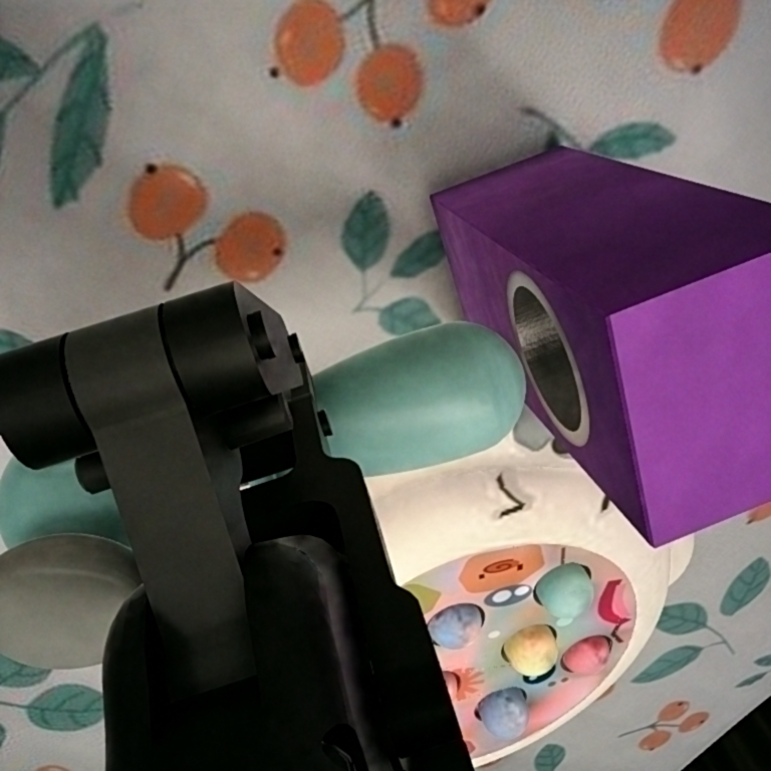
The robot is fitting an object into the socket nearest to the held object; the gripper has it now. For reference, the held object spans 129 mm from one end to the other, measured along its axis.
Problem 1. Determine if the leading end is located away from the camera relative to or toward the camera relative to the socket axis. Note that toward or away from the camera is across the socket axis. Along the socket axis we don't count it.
Toward
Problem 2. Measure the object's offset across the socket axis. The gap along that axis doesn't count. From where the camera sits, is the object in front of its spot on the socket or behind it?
in front
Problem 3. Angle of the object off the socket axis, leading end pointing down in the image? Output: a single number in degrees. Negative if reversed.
+4.6
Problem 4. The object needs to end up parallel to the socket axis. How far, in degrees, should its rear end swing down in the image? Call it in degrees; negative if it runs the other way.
+4.6
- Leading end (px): (521, 369)
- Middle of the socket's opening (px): (545, 359)
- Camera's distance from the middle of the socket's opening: 19.0 cm
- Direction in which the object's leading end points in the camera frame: [0.96, -0.29, 0.04]
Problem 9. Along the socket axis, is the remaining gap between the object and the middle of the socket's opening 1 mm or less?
No
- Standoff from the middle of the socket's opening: 6.9 mm
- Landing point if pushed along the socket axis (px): (547, 359)
